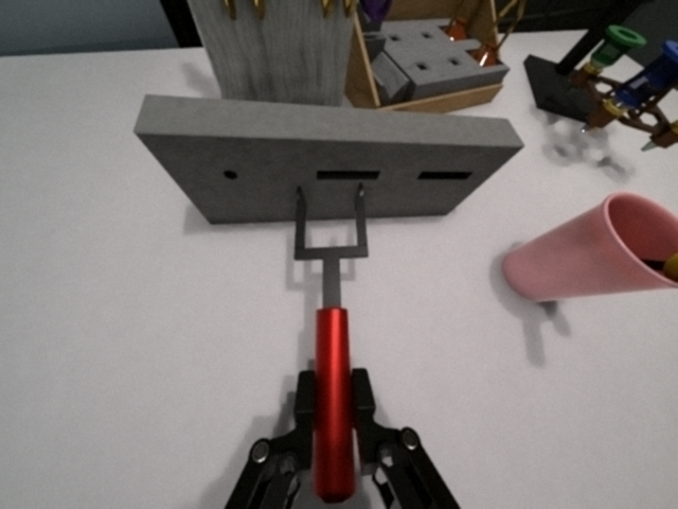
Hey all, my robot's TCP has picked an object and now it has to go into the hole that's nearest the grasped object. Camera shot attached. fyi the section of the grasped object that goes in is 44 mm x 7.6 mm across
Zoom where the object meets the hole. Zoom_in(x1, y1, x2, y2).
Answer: zoom_in(190, 119, 580, 509)
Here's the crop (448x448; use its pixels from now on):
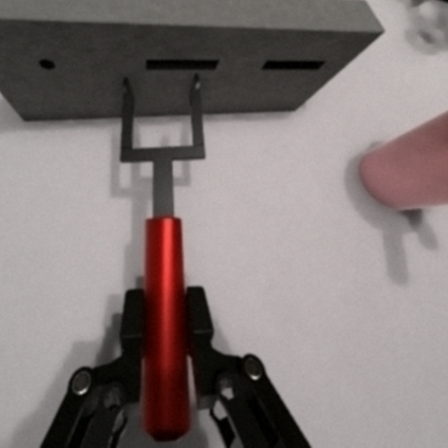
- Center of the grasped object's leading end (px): [161, 76]
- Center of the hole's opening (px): [182, 65]
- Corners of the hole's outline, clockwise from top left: [146, 59], [219, 59], [215, 70], [145, 70]
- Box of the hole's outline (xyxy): [145, 59, 219, 70]
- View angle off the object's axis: 51°
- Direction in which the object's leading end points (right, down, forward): [-0.03, -0.94, 0.35]
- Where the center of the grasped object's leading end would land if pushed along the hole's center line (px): [159, 66]
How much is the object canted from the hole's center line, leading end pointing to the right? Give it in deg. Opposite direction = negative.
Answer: 6
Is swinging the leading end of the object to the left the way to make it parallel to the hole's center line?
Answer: Yes
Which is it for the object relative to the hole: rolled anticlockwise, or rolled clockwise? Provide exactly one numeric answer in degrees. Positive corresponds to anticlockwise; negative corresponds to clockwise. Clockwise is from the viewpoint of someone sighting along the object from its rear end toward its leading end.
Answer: 11
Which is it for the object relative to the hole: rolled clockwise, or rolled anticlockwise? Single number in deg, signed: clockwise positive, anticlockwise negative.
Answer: -11
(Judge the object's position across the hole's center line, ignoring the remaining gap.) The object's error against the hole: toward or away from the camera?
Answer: Toward
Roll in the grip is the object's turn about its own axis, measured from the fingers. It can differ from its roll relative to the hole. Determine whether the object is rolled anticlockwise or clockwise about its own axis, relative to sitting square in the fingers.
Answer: Anticlockwise
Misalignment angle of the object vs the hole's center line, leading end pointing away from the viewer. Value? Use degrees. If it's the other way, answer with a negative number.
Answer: -1
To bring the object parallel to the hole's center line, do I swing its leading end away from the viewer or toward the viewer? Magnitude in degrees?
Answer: Away, 1°
